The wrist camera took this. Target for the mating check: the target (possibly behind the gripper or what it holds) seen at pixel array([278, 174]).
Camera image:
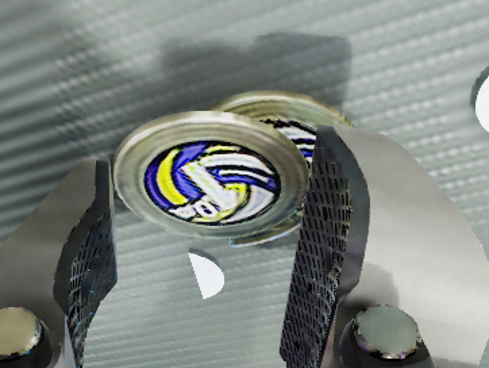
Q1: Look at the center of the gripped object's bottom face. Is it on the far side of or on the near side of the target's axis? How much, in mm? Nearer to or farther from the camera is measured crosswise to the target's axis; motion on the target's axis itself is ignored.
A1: 1.9 mm to the near side
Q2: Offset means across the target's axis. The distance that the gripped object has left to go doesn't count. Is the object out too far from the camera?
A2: No
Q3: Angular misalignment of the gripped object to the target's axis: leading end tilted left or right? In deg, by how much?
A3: 1° left
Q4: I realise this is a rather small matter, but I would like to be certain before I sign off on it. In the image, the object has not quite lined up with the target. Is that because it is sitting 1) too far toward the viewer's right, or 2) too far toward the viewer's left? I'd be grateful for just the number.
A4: 2
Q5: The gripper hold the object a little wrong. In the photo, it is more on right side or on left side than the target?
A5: Left side
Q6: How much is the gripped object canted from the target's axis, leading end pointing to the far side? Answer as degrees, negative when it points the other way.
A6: -6
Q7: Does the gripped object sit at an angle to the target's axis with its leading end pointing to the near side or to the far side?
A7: Near side
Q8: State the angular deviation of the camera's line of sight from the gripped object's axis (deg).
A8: 52
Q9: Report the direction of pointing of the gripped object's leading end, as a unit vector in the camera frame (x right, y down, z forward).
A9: [0.06, -0.81, 0.58]
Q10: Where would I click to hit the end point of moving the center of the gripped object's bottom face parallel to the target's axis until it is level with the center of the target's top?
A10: (218, 165)
